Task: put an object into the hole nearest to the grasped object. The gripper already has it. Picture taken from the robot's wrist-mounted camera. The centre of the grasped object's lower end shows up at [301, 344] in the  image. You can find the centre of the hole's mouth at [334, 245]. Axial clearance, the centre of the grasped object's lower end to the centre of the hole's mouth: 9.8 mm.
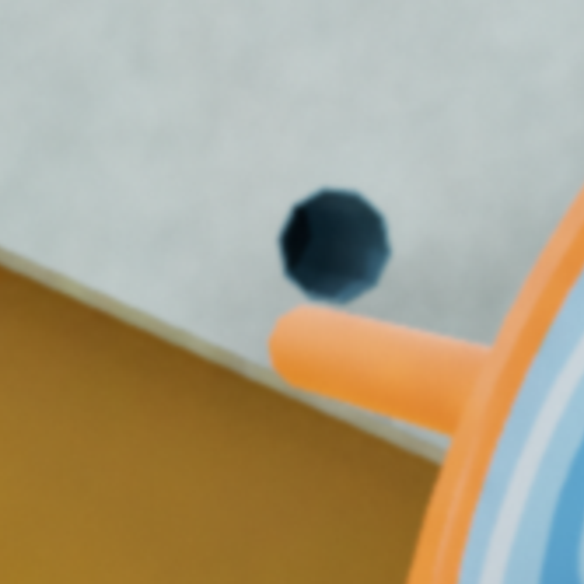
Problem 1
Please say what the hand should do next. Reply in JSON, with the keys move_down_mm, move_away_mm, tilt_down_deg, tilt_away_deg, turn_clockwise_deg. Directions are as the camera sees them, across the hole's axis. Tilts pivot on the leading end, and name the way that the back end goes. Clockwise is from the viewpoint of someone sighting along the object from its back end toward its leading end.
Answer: {"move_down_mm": -5.9, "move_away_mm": 3.7, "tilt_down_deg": 1, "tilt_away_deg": 0, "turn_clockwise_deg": 0}
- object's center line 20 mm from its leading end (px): [422, 378]
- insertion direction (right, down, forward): [-0.25, -0.06, 0.97]
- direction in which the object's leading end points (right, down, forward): [-0.25, -0.05, 0.97]
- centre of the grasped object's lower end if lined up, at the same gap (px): [389, 256]
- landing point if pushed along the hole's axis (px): [251, 329]
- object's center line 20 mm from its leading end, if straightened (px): [424, 382]
